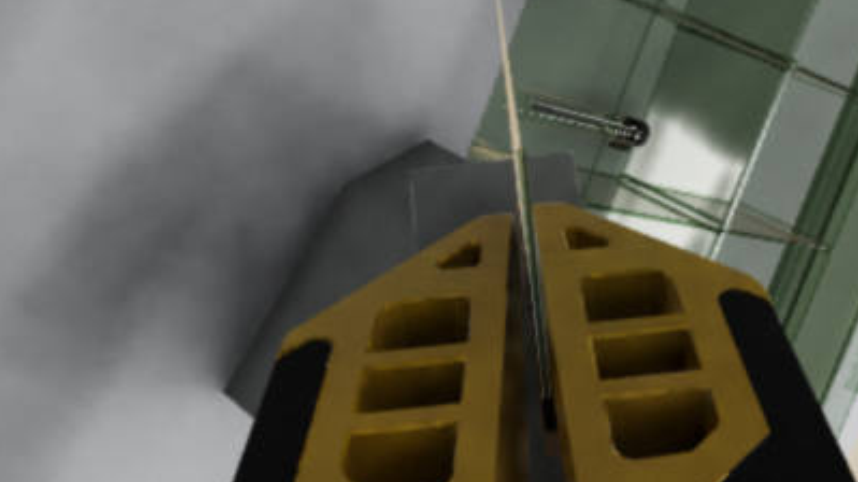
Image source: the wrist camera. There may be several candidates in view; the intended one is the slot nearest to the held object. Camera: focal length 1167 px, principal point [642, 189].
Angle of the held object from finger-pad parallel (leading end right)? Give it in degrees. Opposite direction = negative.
-1
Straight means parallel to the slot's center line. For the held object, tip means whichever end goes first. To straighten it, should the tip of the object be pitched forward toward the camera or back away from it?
The tip should be pitched back away from the camera.
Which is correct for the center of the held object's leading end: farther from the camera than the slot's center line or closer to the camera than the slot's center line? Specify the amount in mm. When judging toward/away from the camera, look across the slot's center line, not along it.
Closer, 0.1 mm
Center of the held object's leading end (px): [534, 299]
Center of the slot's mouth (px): [539, 315]
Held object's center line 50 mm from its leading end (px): [512, 93]
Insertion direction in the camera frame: [-0.04, 0.46, 0.89]
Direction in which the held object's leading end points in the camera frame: [-0.02, 0.62, 0.78]
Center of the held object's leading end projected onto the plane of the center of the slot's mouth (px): [536, 316]
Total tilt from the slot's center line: 11°
